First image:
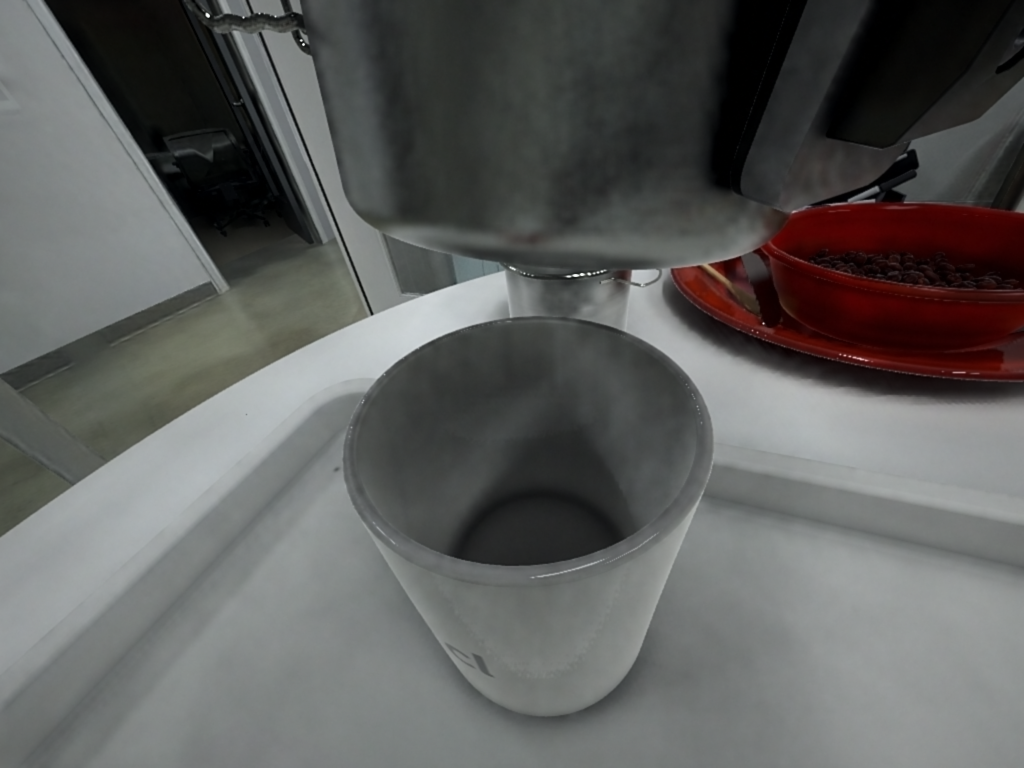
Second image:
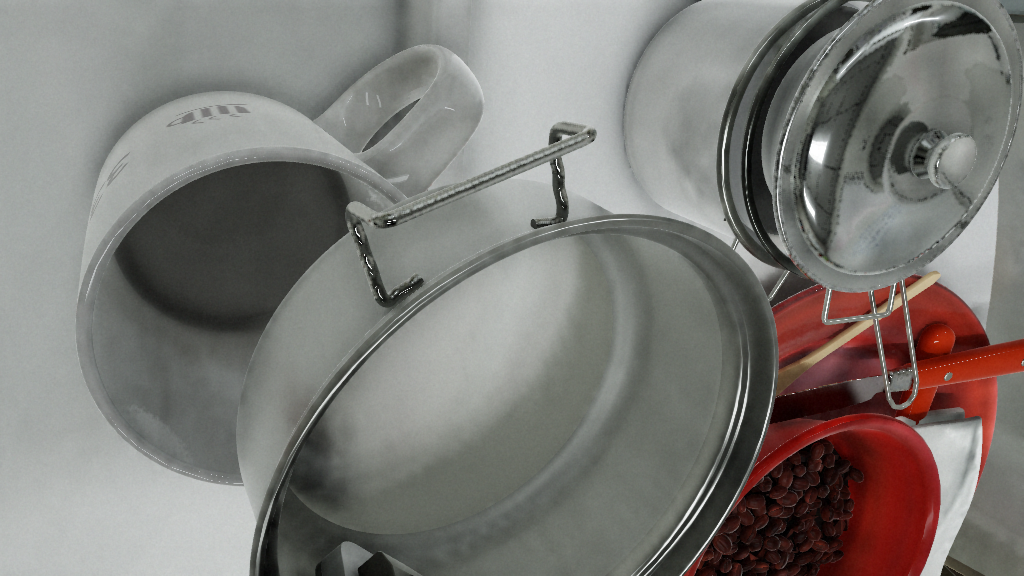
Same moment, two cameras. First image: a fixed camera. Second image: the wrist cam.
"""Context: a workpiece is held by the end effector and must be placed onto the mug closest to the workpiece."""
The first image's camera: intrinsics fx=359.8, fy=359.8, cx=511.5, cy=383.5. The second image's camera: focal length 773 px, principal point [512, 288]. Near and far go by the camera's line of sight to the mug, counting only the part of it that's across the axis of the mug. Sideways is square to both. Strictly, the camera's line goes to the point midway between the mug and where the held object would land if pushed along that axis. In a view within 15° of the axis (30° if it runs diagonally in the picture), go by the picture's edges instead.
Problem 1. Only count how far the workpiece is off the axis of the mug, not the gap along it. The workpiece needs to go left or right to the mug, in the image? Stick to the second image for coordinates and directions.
Left

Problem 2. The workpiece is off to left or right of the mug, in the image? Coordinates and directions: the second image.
Right

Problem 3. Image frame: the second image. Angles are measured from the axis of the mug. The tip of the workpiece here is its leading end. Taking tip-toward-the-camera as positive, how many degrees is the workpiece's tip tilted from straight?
9 degrees

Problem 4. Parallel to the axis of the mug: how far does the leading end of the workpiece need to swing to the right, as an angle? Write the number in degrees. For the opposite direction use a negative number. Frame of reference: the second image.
3

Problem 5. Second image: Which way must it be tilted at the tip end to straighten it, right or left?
right

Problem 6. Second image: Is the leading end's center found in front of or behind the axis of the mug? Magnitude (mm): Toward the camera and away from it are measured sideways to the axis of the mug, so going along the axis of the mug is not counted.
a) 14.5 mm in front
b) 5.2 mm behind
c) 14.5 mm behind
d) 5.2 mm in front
c
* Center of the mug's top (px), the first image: [519, 399]
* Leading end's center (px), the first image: [555, 215]
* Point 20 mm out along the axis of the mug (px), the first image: [510, 323]
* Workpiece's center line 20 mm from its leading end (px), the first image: [565, 108]
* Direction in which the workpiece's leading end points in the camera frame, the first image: [-0.04, 0.81, 0.58]
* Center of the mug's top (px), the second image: [280, 331]
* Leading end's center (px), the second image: [457, 379]
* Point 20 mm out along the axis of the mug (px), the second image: [295, 369]
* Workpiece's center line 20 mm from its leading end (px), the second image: [505, 435]
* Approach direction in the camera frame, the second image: [-0.40, -0.34, 0.85]
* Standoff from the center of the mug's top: 31.3 mm
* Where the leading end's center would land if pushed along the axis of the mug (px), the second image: [413, 322]
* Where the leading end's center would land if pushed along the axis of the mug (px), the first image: [558, 330]
